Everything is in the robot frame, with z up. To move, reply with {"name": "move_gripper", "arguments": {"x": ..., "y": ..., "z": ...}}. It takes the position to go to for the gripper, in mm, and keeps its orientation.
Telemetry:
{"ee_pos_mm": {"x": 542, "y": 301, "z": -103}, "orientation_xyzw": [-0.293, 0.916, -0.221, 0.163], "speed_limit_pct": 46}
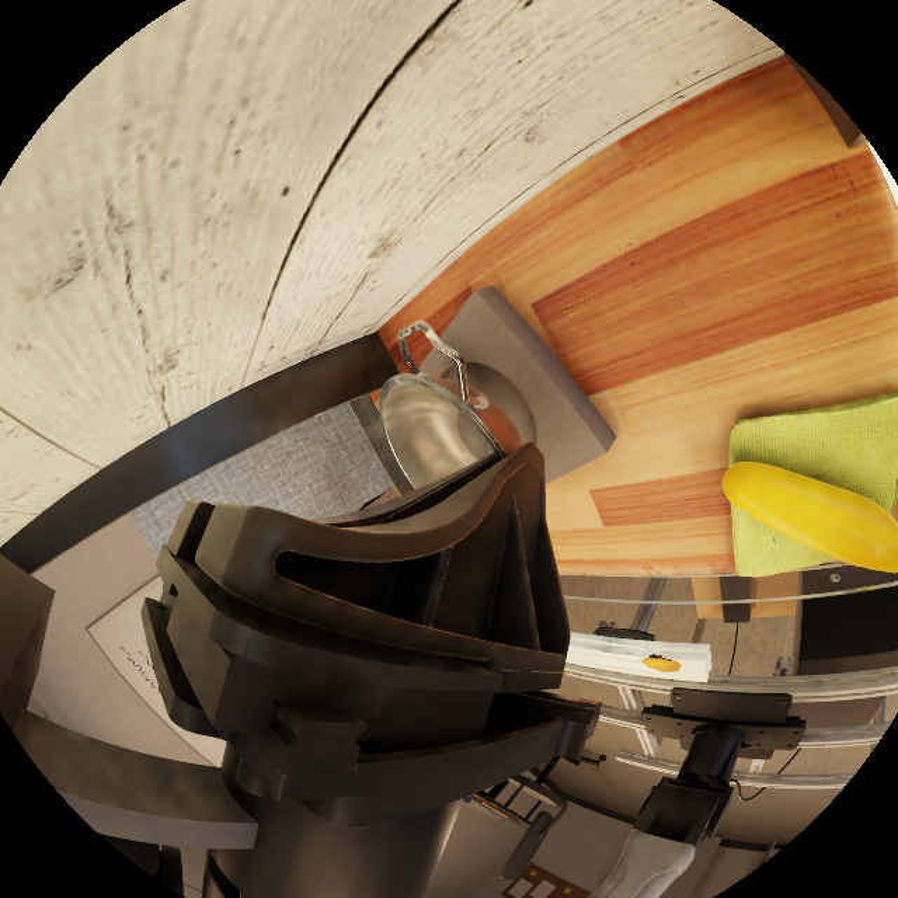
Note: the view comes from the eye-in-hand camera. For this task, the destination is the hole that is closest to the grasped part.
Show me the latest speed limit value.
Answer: 46%
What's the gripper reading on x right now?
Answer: 542 mm
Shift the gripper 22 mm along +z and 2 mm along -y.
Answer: {"name": "move_gripper", "arguments": {"x": 542, "y": 299, "z": -81}}
